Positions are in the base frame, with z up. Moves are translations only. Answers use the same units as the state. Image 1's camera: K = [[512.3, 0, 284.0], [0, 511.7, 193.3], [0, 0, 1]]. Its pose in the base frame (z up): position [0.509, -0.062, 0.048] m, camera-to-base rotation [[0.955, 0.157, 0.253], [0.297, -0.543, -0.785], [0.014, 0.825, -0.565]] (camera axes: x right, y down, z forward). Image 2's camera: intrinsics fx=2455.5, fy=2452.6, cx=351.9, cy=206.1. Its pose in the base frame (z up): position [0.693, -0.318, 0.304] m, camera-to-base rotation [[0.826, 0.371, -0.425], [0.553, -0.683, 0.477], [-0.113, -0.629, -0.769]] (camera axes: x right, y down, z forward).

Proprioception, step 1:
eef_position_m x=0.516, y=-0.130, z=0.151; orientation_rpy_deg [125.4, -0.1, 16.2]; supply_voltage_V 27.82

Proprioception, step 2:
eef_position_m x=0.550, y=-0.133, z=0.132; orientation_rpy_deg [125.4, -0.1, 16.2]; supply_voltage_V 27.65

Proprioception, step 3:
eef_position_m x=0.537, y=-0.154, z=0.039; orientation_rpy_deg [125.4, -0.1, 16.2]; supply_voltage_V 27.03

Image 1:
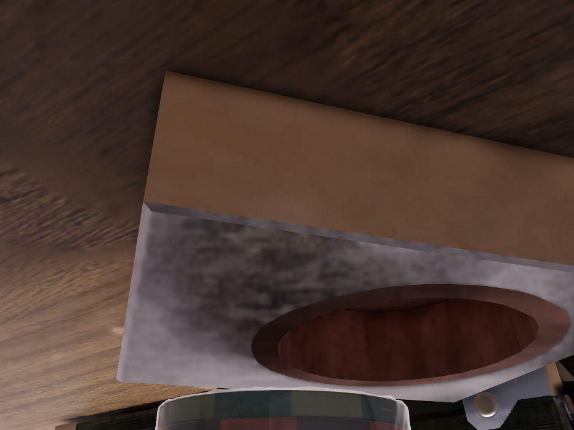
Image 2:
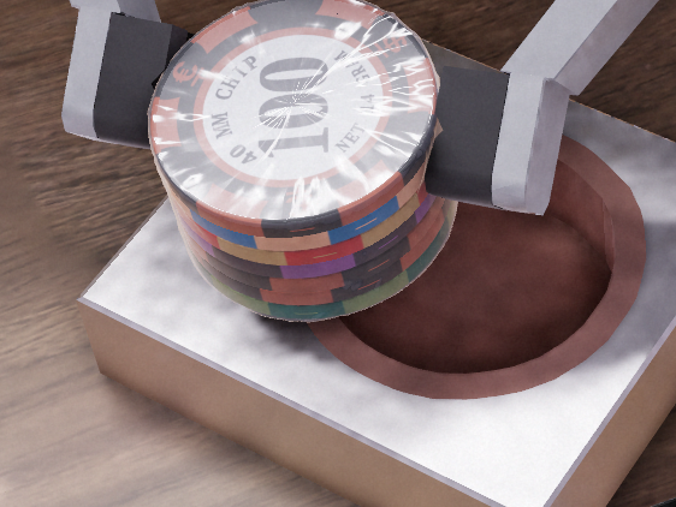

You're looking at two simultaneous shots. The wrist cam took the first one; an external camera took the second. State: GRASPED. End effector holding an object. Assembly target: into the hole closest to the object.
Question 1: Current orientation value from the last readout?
[125.4, -0.1, 16.2]
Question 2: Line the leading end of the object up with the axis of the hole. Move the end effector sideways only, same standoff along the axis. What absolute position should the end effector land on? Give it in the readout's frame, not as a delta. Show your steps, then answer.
Now at x=0.537, y=-0.154, z=0.039
Move by x=0.019, y=0.009, z=0.000
x: 0.537 + 0.019 = 0.556
y: -0.154 + 0.009 = -0.145
z: 0.039 + 0.000 = 0.039
Answer: x=0.556, y=-0.145, z=0.039
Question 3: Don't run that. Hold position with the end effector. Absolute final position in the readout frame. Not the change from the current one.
x=0.537, y=-0.154, z=0.039
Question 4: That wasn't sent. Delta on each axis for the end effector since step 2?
x=-0.013, y=-0.021, z=-0.093
